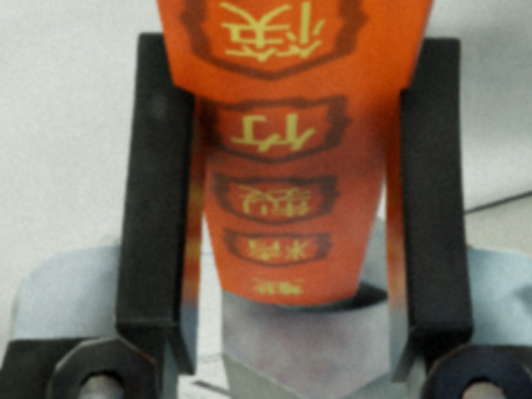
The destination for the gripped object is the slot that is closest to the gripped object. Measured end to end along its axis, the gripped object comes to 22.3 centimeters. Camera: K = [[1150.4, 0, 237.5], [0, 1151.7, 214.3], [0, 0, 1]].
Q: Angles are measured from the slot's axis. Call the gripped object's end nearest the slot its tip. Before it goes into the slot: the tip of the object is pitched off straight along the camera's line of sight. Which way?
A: Away from the lens

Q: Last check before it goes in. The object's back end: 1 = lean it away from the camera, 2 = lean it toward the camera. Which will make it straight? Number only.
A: 1

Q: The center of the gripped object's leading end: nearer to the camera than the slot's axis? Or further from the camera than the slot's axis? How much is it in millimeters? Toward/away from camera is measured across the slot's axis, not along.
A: Nearer, 1 mm

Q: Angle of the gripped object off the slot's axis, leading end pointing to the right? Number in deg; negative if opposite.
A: -0.5

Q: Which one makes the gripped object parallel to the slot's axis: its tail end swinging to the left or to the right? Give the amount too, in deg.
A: Left, 0.5°

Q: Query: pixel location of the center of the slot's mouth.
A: (322, 293)

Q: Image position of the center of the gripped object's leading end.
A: (288, 293)

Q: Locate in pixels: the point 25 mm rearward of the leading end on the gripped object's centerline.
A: (289, 261)

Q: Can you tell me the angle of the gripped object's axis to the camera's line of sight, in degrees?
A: 13.1°

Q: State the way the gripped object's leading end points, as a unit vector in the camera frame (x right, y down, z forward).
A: [0.04, 0.29, 0.96]

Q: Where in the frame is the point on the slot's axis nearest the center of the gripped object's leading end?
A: (323, 290)
